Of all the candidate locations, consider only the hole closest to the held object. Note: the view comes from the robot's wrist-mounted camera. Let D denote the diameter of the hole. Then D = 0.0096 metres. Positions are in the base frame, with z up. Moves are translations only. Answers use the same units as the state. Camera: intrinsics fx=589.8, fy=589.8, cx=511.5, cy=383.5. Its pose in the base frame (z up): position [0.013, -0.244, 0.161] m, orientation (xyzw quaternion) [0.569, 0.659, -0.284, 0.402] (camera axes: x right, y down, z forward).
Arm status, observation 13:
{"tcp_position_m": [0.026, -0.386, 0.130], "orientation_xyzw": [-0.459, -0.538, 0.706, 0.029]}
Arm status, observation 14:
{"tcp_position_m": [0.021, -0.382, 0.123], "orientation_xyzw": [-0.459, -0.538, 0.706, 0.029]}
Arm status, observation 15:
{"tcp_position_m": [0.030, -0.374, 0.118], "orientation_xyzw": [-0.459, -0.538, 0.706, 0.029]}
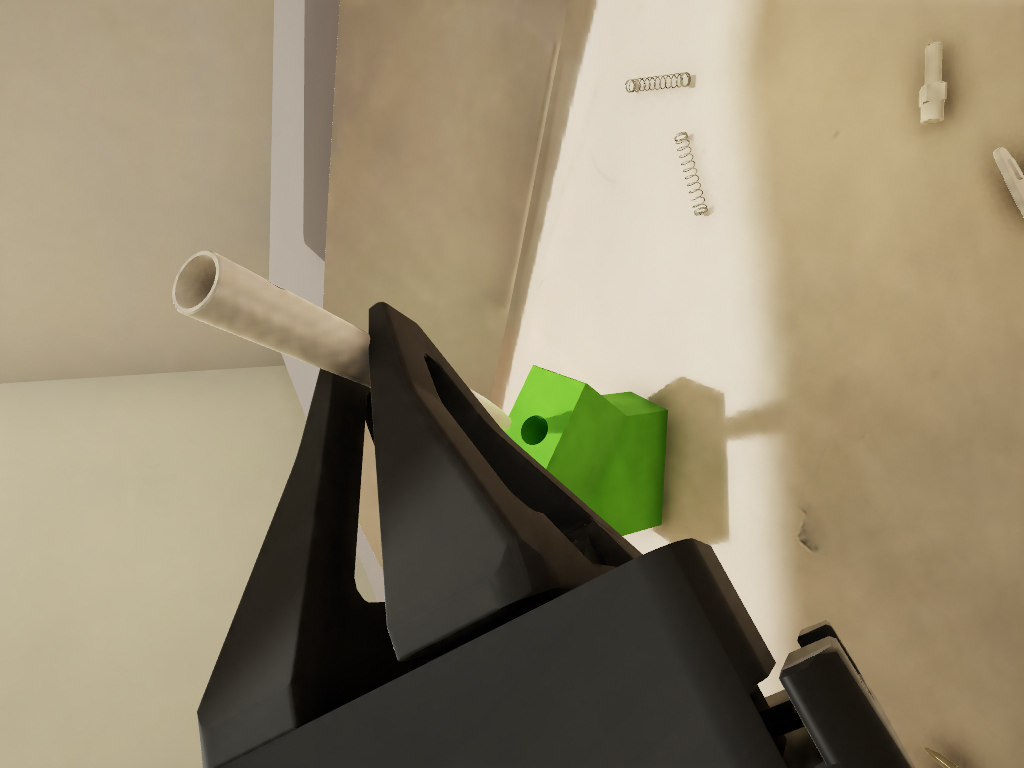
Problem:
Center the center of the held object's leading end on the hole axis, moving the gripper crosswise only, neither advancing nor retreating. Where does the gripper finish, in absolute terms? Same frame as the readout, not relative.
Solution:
[0.029, -0.370, 0.116]
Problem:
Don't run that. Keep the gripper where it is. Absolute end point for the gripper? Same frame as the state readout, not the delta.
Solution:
[0.030, -0.374, 0.118]
